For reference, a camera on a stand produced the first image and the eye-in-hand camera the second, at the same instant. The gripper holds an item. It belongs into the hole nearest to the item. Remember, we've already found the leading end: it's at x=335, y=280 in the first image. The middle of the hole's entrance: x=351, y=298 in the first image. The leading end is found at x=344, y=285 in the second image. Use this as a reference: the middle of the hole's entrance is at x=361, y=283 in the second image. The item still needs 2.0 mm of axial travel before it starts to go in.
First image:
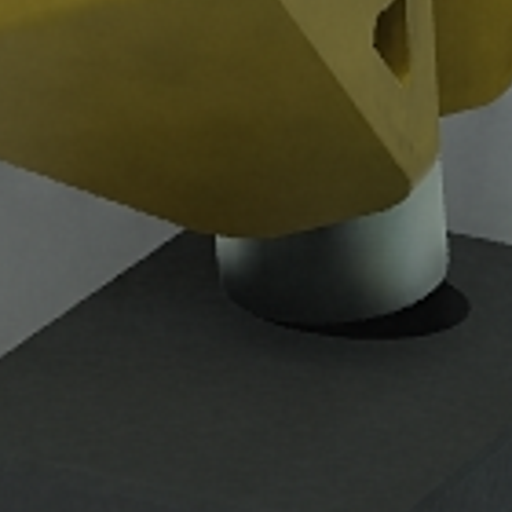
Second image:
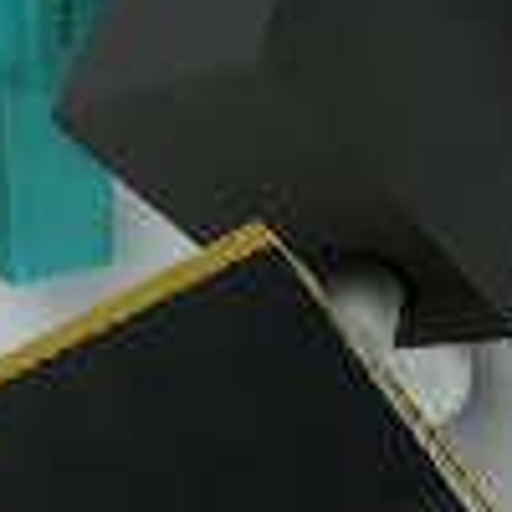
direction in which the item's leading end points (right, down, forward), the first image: [0.09, 0.94, 0.34]
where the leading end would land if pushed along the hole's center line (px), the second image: x=349, y=271
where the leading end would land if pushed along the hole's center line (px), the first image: x=332, y=310
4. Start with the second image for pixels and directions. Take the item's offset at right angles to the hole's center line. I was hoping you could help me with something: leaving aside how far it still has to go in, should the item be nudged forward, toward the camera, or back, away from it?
back
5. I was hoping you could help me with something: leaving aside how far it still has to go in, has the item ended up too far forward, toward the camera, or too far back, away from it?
forward
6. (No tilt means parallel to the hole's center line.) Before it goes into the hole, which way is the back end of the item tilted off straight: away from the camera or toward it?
The back end is tilted 10.3° toward the camera.
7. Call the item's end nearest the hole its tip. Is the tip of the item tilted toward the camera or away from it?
away
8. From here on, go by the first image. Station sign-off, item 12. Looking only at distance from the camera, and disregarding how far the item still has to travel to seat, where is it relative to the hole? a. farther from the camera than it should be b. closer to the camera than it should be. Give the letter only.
b
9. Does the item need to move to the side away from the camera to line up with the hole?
Yes
